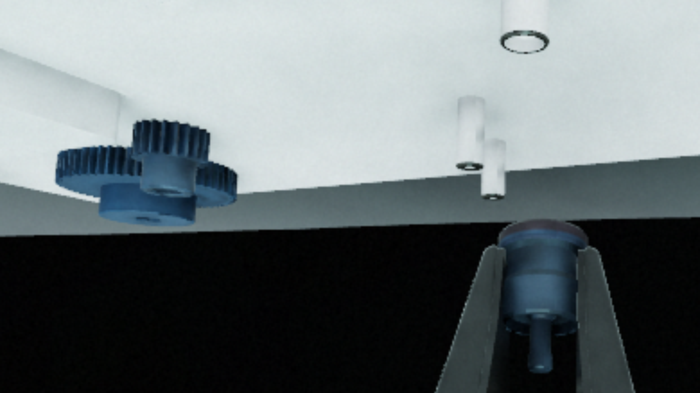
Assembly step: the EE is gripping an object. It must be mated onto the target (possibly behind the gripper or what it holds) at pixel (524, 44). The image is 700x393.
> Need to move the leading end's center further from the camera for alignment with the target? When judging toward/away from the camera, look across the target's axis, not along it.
yes

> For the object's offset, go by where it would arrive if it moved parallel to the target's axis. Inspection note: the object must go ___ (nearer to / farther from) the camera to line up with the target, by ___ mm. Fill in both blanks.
Farther from, 2 mm

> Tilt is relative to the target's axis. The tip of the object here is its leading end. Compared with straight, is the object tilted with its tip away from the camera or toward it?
It's tilted with its tip away from the camera.

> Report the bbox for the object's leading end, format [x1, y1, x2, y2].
[498, 217, 587, 253]

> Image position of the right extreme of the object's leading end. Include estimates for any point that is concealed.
(587, 238)

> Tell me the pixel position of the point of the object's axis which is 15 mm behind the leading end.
(540, 326)

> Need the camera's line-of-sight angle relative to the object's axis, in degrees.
66

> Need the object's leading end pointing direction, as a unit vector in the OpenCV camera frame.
[0.03, -0.92, 0.39]

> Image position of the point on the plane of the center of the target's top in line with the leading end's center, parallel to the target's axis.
(546, 40)

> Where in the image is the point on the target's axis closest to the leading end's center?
(520, 237)

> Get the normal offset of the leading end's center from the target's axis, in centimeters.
0.4
